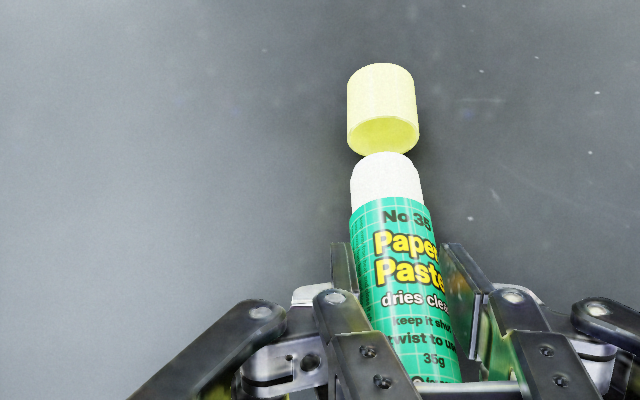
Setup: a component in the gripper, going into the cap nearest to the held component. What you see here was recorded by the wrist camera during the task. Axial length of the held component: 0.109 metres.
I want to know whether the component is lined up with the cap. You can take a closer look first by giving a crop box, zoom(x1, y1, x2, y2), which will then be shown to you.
zoom(220, 20, 600, 400)
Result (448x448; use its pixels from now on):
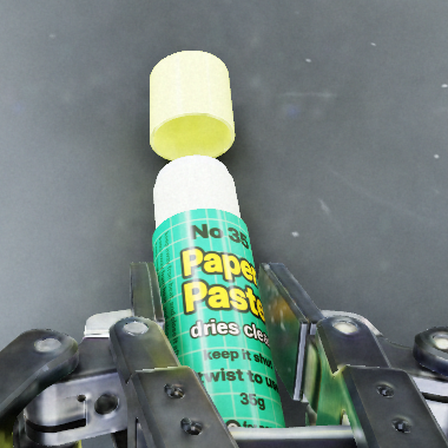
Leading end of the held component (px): x=192, y=179
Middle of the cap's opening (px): x=191, y=139
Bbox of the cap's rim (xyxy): [153, 115, 231, 160]
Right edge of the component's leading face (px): x=229, y=175
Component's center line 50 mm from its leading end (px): x=208, y=309
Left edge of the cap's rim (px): x=153, y=142
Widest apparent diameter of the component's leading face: 73 px
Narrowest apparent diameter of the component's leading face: 48 px
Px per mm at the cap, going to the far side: 1.7
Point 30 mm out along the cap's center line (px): x=195, y=212
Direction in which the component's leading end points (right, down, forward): [-0.01, -0.78, 0.62]
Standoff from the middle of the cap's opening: 18.2 mm
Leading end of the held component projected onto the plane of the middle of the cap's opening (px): x=190, y=136

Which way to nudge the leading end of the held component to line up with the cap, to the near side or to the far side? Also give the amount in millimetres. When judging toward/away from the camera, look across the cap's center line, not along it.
Far side, 2.0 mm

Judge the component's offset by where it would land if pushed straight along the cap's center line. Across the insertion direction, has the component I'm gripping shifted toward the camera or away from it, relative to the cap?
It has shifted toward the camera.

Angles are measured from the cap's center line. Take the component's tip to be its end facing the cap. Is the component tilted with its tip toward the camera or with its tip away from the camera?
It's tilted 9° with its tip away from the camera.

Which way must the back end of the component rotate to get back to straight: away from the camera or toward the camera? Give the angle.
Away from the camera, 9°

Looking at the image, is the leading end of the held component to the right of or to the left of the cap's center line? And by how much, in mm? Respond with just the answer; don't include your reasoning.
Left, 0.6 mm

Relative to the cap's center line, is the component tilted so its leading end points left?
Yes

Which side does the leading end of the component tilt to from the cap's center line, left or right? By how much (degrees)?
Left, 3°
